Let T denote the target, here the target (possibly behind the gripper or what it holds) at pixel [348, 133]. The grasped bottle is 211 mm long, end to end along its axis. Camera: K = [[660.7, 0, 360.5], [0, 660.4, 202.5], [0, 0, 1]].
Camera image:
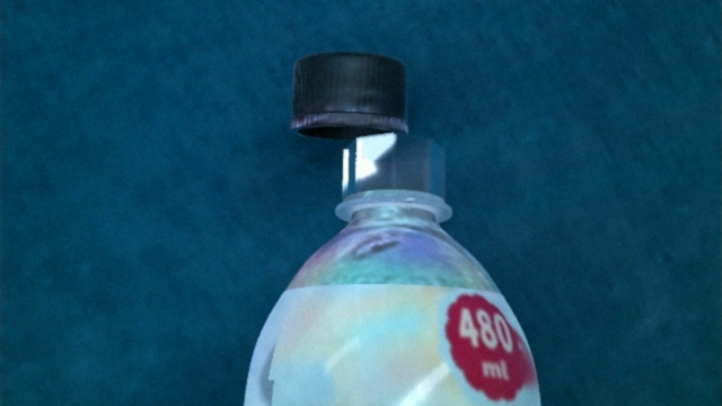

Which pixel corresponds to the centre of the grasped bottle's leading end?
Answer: (394, 149)
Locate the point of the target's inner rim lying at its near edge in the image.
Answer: (346, 126)
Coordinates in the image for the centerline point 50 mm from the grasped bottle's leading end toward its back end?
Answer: (391, 348)
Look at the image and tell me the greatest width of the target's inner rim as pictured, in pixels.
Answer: 102 px
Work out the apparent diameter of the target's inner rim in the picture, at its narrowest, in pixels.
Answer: 14 px
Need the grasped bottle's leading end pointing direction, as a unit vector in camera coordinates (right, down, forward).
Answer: [0.02, -0.97, 0.24]
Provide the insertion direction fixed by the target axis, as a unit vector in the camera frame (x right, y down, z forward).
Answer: [0.03, -1.00, 0.03]
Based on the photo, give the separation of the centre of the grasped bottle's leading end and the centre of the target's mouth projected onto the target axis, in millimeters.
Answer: 4.6 mm
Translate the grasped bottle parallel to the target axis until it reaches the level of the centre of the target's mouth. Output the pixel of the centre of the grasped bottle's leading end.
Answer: (394, 132)
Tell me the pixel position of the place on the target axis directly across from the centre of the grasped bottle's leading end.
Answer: (348, 150)
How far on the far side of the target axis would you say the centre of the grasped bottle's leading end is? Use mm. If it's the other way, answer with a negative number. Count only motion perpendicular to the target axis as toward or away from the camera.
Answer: -5.6
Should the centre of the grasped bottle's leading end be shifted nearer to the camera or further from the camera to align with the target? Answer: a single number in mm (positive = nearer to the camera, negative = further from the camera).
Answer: -5.6
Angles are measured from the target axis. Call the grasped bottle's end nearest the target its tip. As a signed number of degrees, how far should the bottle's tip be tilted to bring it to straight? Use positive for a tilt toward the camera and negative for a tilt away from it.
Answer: +12°
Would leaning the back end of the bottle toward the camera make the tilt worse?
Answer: Yes
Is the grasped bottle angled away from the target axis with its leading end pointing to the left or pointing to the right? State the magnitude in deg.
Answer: 0°
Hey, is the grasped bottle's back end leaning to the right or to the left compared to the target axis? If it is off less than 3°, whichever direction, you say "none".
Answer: none
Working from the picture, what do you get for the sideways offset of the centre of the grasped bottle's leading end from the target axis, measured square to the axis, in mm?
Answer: 13.3 mm
